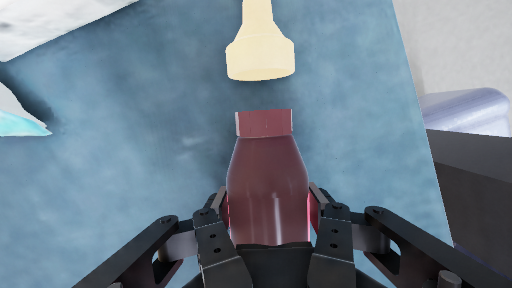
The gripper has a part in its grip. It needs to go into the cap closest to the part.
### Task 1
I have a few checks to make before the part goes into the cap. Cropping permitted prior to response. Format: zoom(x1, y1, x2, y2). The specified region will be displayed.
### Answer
zoom(160, 30, 410, 280)
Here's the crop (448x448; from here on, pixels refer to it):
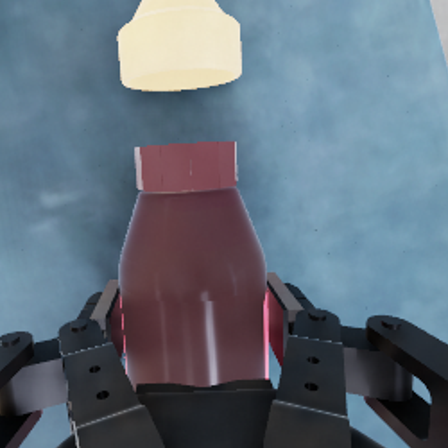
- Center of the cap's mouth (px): (181, 80)
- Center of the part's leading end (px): (185, 144)
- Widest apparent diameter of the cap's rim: 106 px
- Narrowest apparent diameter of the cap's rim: 20 px
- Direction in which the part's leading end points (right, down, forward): [-0.06, -0.99, -0.14]
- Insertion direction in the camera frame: [-0.07, -0.98, -0.16]
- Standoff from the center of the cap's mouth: 23 mm
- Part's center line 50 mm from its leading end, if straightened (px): (193, 274)
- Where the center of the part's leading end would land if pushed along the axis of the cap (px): (181, 79)
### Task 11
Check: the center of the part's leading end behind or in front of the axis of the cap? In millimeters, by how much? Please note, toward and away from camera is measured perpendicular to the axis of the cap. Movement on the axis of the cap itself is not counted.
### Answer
Unclear from this view: somewhere between 14 mm in front and 2 mm behind. A closer look or another angle would help.
